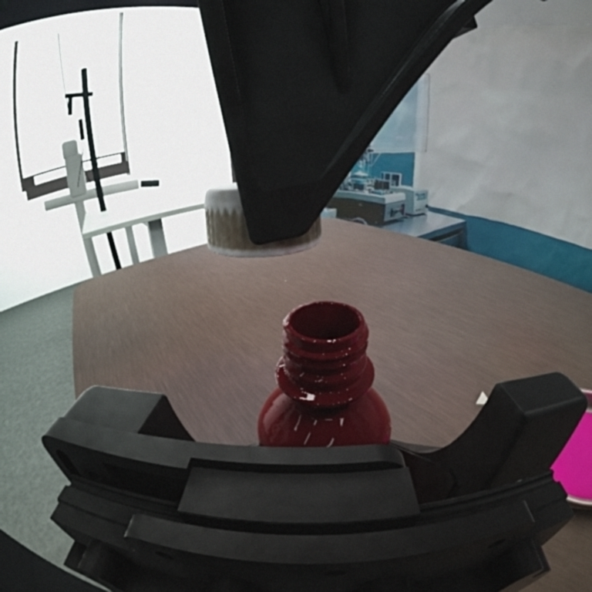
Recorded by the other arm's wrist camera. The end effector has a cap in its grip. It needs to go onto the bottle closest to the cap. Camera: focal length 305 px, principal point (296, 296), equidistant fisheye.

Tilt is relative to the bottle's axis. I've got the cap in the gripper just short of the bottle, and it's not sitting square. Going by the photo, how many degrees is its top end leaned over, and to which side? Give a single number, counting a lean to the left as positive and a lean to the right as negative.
-2°
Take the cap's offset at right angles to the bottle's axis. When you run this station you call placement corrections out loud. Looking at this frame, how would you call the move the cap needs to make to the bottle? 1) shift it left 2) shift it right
2
